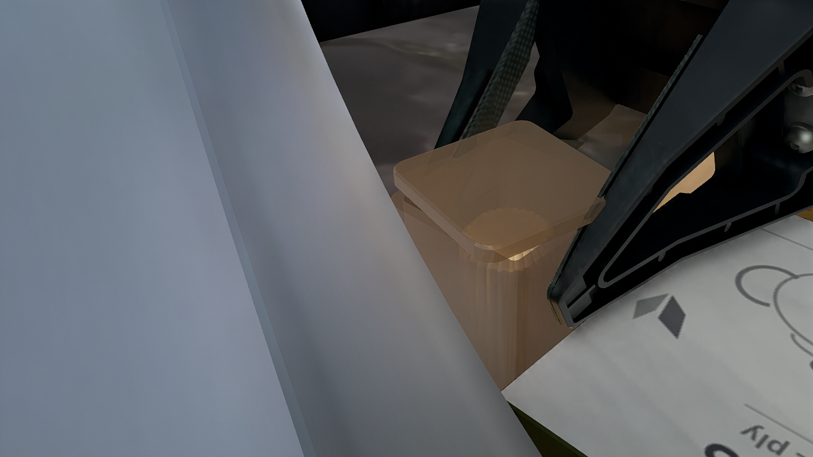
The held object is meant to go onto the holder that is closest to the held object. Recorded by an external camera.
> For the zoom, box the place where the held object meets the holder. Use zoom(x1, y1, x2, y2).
zoom(320, 20, 730, 430)
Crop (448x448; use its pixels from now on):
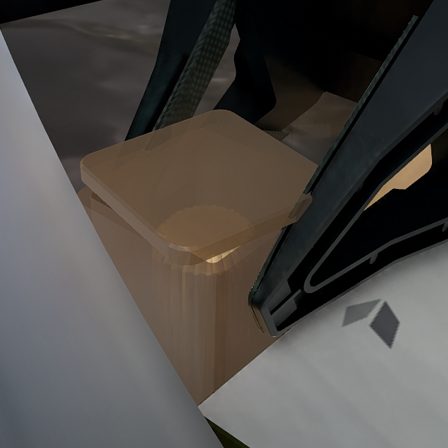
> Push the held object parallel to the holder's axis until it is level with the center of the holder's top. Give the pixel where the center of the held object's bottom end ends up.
(205, 193)
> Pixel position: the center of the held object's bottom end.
(205, 186)
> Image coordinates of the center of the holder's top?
(203, 191)
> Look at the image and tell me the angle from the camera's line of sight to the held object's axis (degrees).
56.4°
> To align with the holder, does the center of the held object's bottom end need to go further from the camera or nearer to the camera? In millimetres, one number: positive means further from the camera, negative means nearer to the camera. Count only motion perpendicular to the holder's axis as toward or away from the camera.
+1
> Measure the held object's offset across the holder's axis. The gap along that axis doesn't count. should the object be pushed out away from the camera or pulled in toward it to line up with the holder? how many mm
pushed out away from the camera, 1 mm
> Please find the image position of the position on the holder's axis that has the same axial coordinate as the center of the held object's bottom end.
(203, 184)
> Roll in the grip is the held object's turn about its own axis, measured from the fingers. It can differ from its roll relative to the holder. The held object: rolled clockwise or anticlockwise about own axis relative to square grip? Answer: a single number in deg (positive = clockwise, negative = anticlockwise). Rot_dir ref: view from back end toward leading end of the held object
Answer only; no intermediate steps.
+12.7
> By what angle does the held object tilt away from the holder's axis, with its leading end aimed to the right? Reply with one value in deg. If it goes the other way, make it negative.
-0.4
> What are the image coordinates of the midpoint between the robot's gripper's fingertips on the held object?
(188, 261)
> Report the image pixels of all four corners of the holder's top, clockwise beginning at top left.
(67, 196), (195, 122), (344, 186), (215, 280)
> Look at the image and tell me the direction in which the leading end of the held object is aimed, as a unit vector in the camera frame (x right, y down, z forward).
[0.07, 0.80, 0.59]
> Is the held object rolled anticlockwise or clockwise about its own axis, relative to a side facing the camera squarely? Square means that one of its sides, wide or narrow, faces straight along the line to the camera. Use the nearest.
Anticlockwise
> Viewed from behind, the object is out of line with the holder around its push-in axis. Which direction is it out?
Clockwise
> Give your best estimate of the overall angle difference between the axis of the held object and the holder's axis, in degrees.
0.6°
